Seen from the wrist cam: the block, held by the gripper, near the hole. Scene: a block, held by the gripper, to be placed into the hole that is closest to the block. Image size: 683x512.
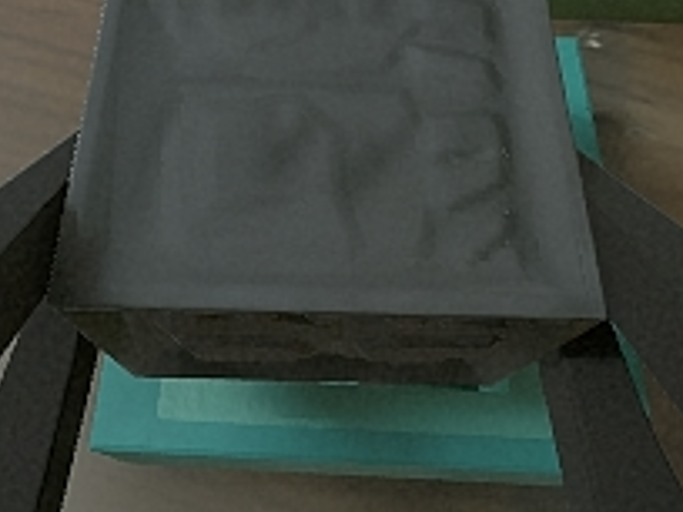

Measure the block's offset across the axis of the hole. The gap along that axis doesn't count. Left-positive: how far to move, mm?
-7.7 mm
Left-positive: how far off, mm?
7.7 mm
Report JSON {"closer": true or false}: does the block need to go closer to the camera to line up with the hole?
{"closer": false}
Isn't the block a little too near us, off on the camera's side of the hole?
Yes
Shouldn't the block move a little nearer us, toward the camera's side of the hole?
No
